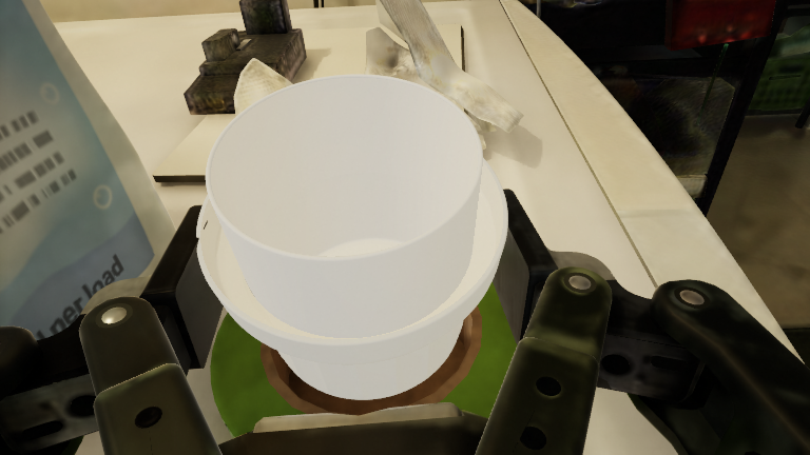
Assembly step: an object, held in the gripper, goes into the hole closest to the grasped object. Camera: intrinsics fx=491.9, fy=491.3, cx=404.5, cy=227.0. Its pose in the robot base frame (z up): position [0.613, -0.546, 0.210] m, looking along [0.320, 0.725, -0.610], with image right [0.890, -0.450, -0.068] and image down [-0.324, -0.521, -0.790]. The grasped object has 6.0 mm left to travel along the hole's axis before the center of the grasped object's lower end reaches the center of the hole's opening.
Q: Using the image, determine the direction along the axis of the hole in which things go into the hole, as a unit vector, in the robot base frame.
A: [0.00, 0.00, -1.00]
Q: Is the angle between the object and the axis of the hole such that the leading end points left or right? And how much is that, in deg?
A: Left, 1 deg
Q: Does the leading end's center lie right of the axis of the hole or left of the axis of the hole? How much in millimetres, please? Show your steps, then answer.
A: Leading end at [368, 310], hole at [371, 323]
Gap along the axis ≈ 6.0 mm
Pushed straight in, it lands at [370, 323]
Its miss has a component of 0.5 px left
Scale that way ≈ 3.15 px/mm
Offset = 0.5 / 3.15 = 0.2 mm
Answer: Left, 0.2 mm
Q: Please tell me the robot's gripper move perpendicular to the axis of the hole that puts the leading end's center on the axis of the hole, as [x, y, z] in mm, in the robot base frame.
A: [0.2, -0.1, 0.0]
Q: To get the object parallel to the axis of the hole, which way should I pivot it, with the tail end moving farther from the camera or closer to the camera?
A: Farther
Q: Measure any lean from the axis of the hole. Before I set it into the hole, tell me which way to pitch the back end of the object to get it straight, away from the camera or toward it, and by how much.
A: Away from the camera by 12°
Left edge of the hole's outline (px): [270, 342]
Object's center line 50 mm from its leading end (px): [352, 200]
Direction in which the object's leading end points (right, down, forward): [0.02, 0.65, 0.76]
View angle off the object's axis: 31 deg
